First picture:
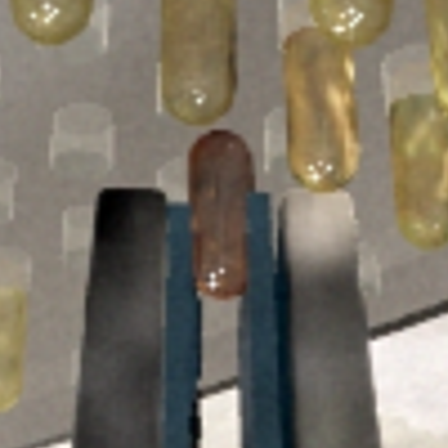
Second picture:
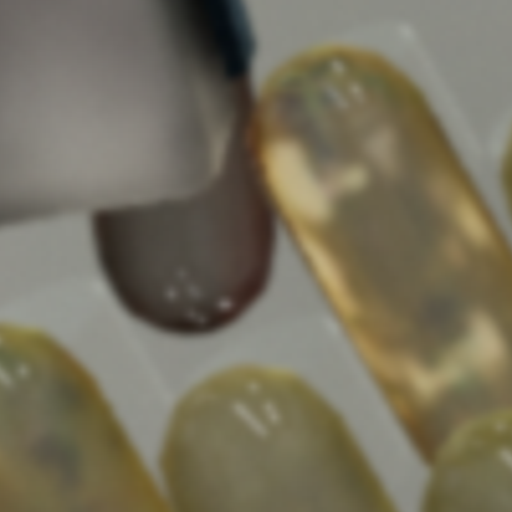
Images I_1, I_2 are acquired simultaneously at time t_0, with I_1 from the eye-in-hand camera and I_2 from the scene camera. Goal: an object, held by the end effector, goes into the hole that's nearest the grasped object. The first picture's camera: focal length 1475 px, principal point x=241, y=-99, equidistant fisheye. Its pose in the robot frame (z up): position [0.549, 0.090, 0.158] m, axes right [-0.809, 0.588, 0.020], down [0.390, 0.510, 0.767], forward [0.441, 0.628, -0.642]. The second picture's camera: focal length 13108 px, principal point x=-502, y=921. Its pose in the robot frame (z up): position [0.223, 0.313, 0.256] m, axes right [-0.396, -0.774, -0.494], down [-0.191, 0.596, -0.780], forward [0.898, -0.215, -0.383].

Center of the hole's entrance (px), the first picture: x=191, y=110
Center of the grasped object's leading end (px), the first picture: x=219, y=141
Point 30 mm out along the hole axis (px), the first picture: x=192, y=409
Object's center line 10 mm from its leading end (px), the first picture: x=222, y=213
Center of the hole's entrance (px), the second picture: x=255, y=370
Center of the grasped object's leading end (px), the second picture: x=201, y=324
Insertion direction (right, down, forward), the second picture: [0.49, 0.78, 0.38]
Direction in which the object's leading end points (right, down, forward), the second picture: [0.18, 0.85, 0.50]
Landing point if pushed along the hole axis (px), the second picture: x=249, y=405
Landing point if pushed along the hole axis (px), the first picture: x=218, y=109
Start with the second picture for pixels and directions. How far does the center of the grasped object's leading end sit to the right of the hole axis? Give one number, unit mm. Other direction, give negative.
-0.8
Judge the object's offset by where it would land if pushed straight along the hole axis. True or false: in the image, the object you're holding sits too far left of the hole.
True
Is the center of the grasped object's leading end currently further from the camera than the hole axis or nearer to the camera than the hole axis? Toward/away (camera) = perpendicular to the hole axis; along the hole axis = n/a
Nearer
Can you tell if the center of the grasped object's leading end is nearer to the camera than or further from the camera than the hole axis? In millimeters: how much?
2.4 mm nearer
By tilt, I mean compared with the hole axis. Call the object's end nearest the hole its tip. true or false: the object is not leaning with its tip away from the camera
false
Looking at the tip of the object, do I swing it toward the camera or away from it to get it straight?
Toward
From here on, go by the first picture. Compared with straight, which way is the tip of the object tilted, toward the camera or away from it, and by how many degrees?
Away from the camera, 20°
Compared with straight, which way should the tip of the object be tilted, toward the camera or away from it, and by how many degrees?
Toward the camera, 20°
